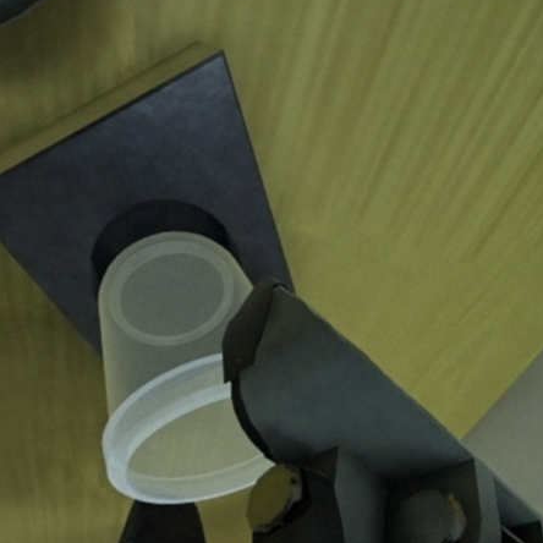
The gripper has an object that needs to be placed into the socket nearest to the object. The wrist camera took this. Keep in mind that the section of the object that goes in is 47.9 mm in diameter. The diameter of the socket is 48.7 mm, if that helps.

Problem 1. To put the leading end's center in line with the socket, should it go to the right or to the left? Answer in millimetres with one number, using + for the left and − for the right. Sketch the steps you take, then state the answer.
Leading end at x=172, y=295, socket at x=170, y=282
Gap along the axis ≈ 8.8 mm
Pushed straight in, it lands at x=169, y=282
Its miss has a component of 1.1 px to the left
Scale that way ≈ 3.08 px/mm
Offset = 1.1 / 3.08 = 0.4 mm
Final answer: -0.4
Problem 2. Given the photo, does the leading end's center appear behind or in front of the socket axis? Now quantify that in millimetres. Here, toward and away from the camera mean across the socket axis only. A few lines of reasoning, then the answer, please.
Leading end at x=172, y=295, socket at x=170, y=282
Gap along the axis ≈ 8.8 mm
Pushed straight in, it lands at x=169, y=282
Its miss has a component of 0.6 px toward the viewer
Scale that way ≈ 3.01 px/mm
Offset = 0.6 / 3.01 = 0.2 mm
Final answer: 0.2 mm in front
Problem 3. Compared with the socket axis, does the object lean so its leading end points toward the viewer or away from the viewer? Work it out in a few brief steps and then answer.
Leading end at x=172, y=295
50 mm back along its center line: x=219, y=428
If it were straight, that would be at x=202, y=400
The difference has a component of 36.6 px away from the viewer
At about 2.94 px/mm, that's 36.6 / 2.94 = 12.4 mm
Its tail end leans asin(12.4 / 50) = 14° that way, so its leading end points toward the viewer
Final answer: toward
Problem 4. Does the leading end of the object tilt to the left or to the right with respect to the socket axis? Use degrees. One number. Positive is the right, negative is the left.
-3
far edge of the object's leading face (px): x=185, y=342
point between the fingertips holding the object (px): x=245, y=431
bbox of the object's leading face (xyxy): [99, 229, 238, 345]
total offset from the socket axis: 0.4 mm
